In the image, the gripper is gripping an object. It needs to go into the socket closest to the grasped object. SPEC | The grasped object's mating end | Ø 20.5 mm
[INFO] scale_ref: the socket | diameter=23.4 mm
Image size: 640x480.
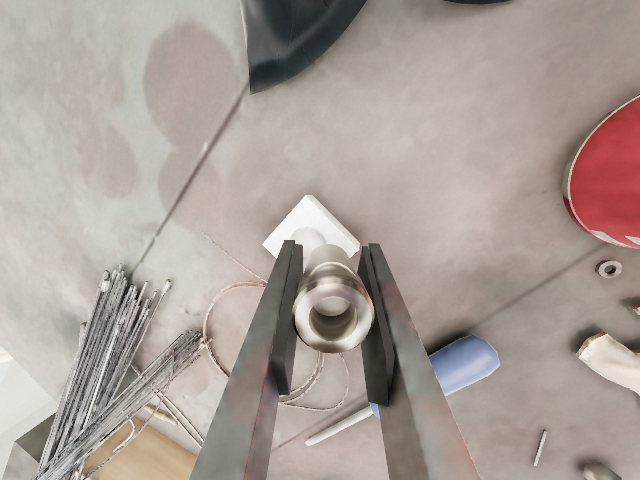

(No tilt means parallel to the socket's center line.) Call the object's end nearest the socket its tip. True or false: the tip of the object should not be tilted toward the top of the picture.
False
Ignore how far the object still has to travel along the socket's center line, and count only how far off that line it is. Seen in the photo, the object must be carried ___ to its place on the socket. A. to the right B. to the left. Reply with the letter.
B
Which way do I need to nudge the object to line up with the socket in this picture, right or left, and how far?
Left, 17 mm
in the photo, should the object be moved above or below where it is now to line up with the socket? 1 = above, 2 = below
1
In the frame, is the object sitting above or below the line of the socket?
Below
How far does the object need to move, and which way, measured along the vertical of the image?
3 mm toward the top
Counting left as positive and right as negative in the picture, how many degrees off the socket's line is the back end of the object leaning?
-12°
